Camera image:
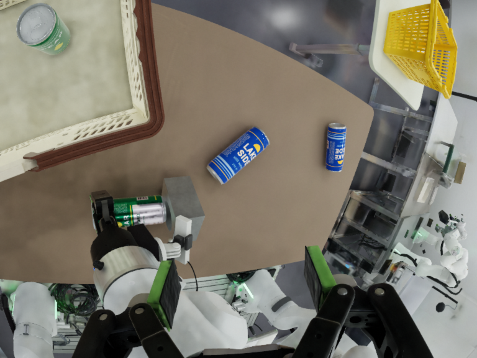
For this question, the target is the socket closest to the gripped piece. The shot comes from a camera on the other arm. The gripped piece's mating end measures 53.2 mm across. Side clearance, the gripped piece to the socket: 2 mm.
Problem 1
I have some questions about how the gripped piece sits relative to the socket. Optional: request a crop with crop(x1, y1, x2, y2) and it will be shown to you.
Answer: crop(100, 150, 200, 250)
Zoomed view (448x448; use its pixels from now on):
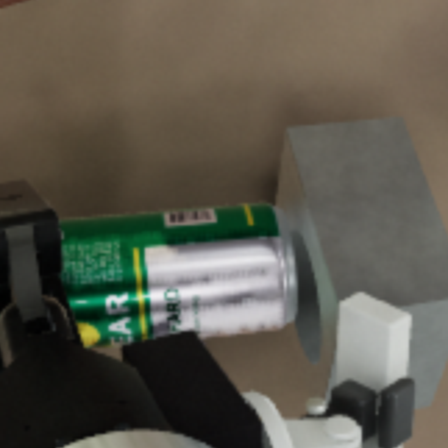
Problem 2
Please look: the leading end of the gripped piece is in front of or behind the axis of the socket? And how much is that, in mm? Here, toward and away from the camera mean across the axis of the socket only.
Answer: Unclear from this view: probably between 13.0 mm in front and 11.0 mm behind. I'd look again from closer, or from another side.
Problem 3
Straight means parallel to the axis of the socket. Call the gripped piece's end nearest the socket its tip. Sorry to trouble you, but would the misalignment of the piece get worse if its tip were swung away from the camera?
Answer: No
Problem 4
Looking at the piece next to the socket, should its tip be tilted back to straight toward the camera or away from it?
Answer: Its tip should be tilted back away from the camera.
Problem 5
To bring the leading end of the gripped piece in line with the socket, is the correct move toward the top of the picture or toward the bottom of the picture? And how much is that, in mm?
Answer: 14.1 mm down
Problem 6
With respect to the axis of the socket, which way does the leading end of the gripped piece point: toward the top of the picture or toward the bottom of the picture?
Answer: down
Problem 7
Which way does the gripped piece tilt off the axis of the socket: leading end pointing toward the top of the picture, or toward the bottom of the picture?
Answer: down
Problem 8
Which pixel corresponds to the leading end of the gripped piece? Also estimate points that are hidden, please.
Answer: [286, 264]
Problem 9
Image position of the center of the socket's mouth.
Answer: [303, 296]
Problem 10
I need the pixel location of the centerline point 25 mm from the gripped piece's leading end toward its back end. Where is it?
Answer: [228, 270]
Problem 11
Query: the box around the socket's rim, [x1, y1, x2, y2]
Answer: [286, 228, 321, 364]
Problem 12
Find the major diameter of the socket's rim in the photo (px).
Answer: 138
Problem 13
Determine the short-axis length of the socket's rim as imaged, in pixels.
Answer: 28
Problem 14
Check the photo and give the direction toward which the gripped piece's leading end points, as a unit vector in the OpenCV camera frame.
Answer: [0.89, -0.06, 0.45]
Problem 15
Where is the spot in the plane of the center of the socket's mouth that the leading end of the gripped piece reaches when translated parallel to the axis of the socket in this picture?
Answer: [295, 263]
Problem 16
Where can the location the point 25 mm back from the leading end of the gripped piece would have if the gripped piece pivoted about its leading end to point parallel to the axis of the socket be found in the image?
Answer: [229, 271]
